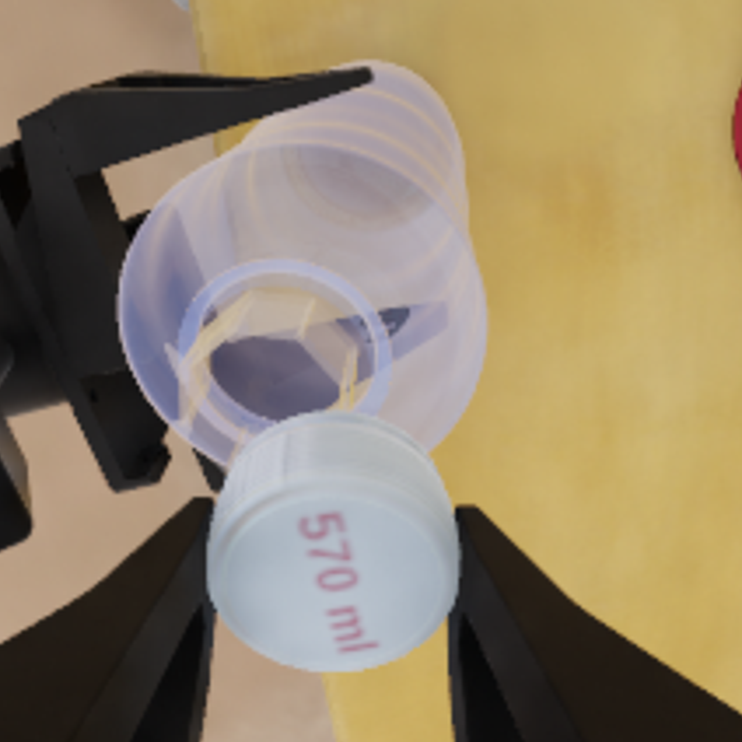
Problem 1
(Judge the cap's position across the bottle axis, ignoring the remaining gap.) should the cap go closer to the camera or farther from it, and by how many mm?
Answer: closer to the camera, 6.7 mm
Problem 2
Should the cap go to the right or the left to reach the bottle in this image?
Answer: The left
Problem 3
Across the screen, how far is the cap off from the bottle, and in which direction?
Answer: 14.2 mm to the right
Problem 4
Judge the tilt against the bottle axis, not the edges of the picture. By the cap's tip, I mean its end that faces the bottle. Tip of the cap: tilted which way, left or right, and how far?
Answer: 6° to the left
